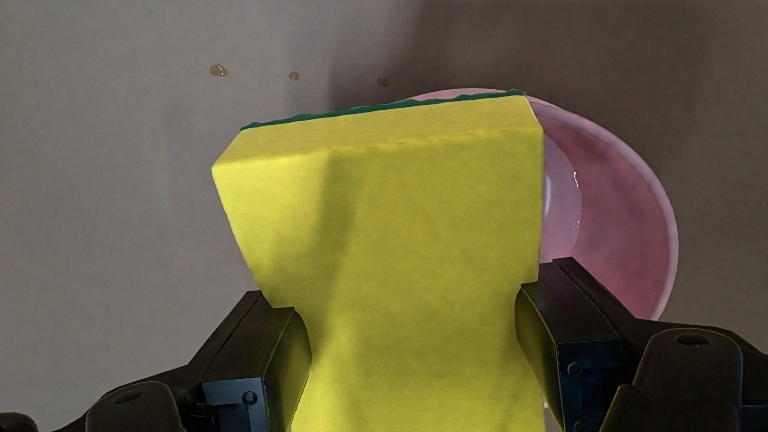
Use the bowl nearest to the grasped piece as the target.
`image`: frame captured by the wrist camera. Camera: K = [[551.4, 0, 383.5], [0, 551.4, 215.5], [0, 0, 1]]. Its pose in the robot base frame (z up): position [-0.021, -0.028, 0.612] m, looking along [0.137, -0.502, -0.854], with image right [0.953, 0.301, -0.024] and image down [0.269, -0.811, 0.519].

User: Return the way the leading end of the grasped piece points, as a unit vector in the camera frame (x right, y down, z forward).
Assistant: [0.03, -0.45, 0.89]
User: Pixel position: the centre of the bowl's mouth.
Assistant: (466, 292)
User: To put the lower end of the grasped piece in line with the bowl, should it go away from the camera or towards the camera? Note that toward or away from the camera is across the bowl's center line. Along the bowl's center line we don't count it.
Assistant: away
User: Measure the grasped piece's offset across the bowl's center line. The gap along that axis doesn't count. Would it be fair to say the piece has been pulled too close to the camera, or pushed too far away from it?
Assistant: pulled
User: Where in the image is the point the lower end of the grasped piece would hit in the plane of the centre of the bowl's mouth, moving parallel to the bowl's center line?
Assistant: (403, 237)
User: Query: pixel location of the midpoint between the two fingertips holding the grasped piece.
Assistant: (411, 302)
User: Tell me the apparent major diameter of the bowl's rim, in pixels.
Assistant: 398
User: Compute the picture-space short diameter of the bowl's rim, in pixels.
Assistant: 308
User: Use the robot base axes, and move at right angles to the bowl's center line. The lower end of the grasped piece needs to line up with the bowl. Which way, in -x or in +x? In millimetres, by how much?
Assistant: 27 mm +x
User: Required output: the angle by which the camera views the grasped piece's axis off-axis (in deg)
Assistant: 33
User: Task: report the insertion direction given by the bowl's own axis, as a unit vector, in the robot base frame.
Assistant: [0.00, 0.00, -1.00]
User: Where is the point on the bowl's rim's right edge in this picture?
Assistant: (667, 275)
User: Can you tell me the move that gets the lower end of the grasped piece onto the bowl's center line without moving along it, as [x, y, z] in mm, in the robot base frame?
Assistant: [27.0, -14.4, 0.0]
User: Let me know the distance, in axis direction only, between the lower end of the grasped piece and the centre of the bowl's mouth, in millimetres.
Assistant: 20
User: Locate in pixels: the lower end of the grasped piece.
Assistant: (403, 275)
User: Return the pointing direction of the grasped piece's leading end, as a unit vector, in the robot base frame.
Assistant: [0.03, -0.07, -1.00]
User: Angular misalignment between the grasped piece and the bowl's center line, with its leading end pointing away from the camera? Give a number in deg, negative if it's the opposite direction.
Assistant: +5
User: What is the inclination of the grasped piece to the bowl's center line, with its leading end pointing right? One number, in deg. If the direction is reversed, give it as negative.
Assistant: 0
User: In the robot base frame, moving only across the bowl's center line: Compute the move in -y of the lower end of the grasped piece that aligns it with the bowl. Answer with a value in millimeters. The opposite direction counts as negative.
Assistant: +14
